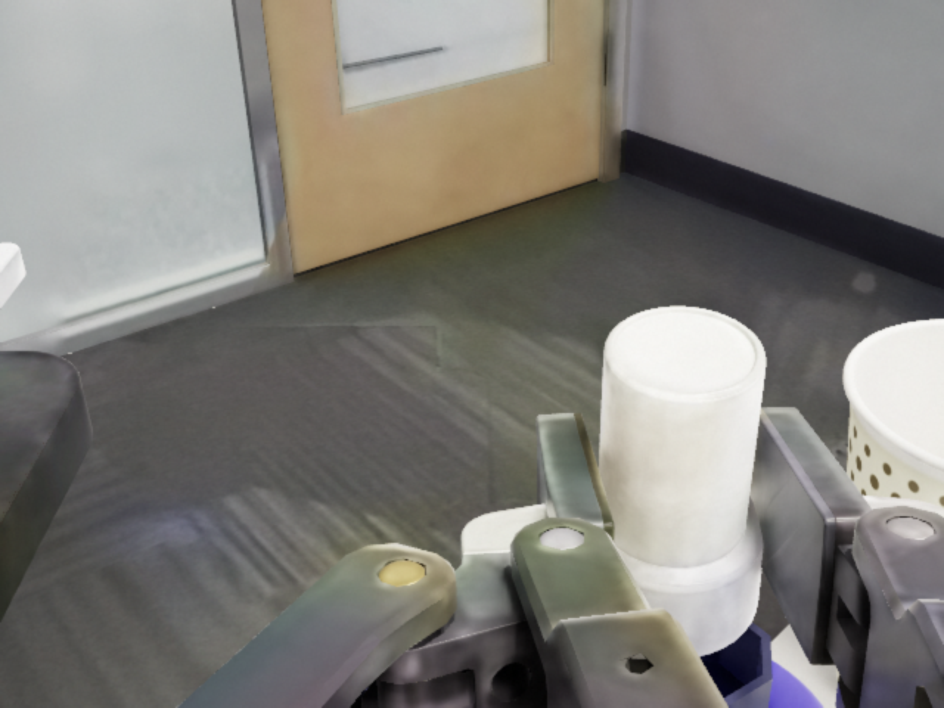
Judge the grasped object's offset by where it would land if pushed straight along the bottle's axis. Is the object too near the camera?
No
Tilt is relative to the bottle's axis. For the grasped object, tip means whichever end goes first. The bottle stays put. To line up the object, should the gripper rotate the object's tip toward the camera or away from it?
Rotate the tip 7° toward the camera.
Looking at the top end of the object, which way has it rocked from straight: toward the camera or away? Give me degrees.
Toward the camera, 7°
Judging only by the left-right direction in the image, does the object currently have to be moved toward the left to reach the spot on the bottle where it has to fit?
No
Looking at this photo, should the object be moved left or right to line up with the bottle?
It should be moved right.
